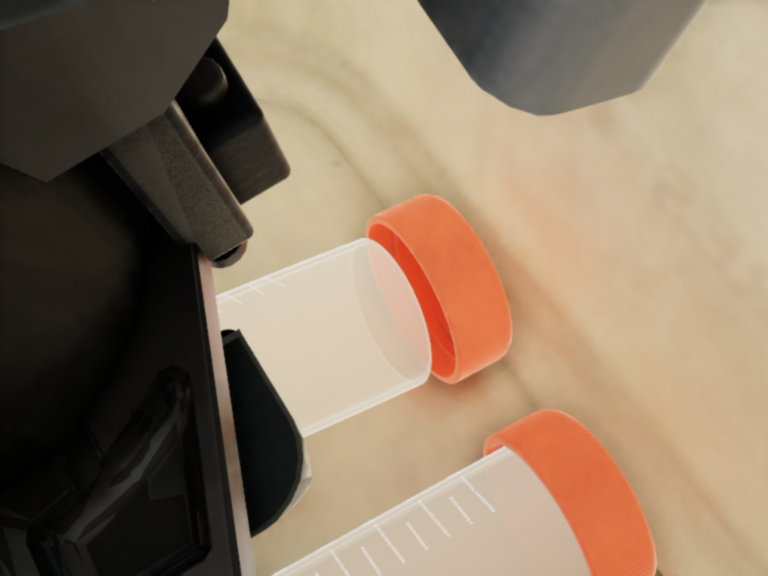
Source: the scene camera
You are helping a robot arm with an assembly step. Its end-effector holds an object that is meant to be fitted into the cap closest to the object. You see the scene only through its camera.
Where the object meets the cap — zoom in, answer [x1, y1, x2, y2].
[220, 140, 540, 460]
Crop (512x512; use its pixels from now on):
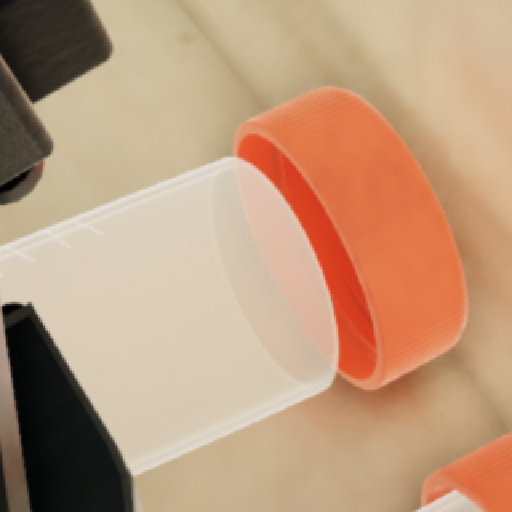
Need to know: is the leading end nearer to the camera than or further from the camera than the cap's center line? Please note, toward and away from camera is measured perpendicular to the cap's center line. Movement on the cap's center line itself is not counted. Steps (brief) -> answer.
Leading end at (270, 275), cap at (304, 257)
Gap along the axis ≈ 4.1 mm
Pushed straight in, it lands at (300, 260)
Its miss has a component of 5.5 px further from the camera
Scale that way ≈ 2.37 px/mm
Offset = 5.5 / 2.37 = 2.3 mm
Final answer: Further
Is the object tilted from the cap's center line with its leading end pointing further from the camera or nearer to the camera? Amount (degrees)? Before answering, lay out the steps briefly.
Leading end at (270, 275)
20 mm back along its center line: (120, 339)
If it were straight, that would be at (120, 350)
The difference has a component of 3.4 px nearer to the camera
At about 1.49 px/mm, that's 3.4 / 1.49 = 2.3 mm
Its tail end leans asin(2.3 / 20) = 7° that way, so its leading end points further from the camera
Final answer: Further, 7°
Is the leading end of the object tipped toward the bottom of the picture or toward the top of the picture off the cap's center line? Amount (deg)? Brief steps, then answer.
Leading end at (270, 275)
20 mm back along its center line: (120, 339)
If it were straight, that would be at (120, 350)
The difference has a component of 10.0 px toward the top of the picture
At about 8.73 px/mm, that's 10.0 / 8.73 = 1.1 mm
Its tail end leans asin(1.1 / 20) = 3° that way, so its leading end points toward the bottom of the picture
Final answer: Down, 3°
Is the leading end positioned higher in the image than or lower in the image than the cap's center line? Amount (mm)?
Lower, 0.1 mm
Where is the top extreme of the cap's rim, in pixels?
(243, 135)
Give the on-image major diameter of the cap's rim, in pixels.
272 px
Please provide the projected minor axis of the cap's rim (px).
77 px
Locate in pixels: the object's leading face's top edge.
(220, 160)
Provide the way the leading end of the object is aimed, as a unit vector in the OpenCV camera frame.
[0.86, -0.35, 0.37]
